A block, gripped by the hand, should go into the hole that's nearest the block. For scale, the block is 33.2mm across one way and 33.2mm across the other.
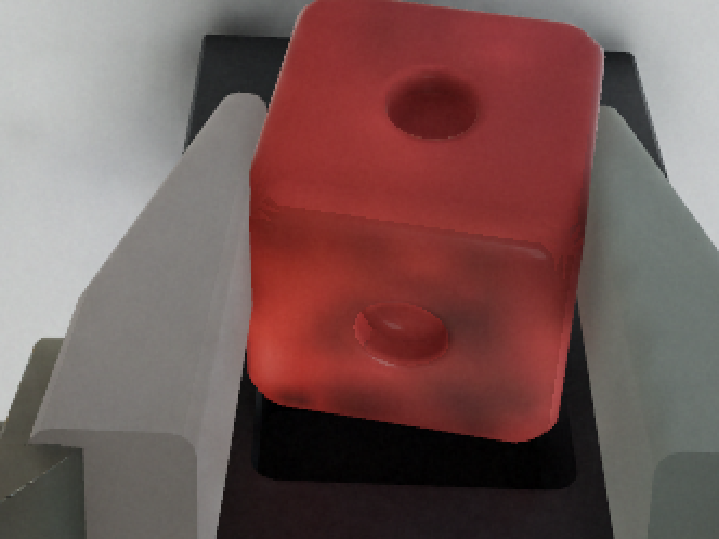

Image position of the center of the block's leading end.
(420, 313)

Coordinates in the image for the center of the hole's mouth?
(411, 378)

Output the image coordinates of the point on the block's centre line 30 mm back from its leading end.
(431, 125)

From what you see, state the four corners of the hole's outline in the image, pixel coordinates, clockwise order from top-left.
(265, 280), (549, 291), (580, 491), (249, 479)

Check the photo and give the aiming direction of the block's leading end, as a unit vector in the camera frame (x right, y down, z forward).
[-0.02, 0.75, 0.66]

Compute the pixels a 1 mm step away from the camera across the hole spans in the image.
5.8

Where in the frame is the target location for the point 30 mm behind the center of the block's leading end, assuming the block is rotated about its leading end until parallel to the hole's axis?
(437, 82)

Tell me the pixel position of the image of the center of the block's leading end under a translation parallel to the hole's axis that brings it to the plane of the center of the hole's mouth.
(417, 352)

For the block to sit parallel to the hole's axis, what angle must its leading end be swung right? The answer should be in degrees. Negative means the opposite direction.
-1

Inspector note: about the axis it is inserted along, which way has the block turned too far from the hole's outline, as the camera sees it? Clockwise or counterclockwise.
clockwise

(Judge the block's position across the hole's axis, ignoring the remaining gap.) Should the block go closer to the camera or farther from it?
Closer

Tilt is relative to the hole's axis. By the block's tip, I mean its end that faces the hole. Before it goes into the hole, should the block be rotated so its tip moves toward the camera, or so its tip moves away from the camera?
It should be rotated so its tip moves toward the camera.

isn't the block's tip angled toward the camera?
no

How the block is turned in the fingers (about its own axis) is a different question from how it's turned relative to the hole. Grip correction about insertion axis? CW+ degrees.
-8°

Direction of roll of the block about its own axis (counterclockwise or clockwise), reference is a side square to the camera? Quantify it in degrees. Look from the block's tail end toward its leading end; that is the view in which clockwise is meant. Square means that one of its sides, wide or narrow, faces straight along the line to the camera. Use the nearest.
clockwise, 6°
